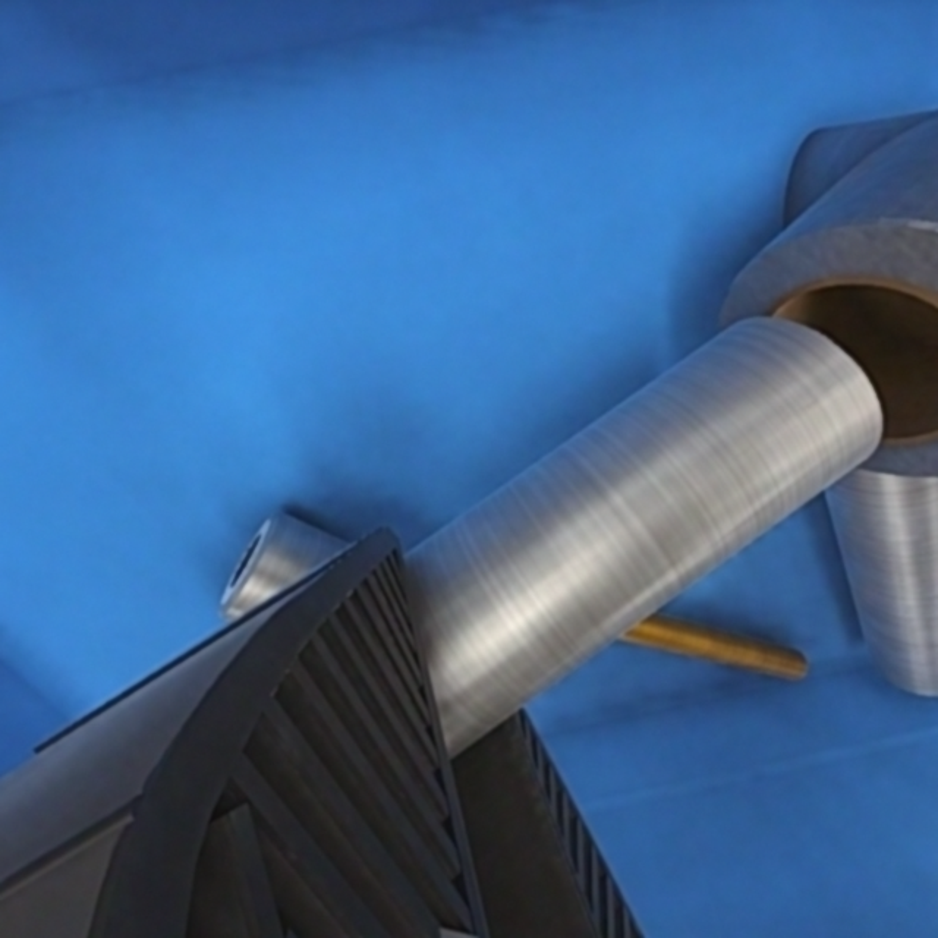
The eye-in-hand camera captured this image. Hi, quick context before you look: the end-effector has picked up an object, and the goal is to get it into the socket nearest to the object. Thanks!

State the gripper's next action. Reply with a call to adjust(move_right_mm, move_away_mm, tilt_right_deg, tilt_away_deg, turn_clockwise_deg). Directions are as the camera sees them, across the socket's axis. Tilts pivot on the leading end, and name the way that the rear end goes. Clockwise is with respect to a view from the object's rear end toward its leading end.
adjust(3.5, 0.7, 9, -5, 0)
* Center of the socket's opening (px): [853, 367]
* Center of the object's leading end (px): [792, 391]
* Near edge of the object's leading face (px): [838, 337]
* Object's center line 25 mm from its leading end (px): [644, 496]
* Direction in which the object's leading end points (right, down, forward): [0.82, -0.57, 0.04]
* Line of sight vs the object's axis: 54.9°
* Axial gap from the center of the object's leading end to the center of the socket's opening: 9.2 mm
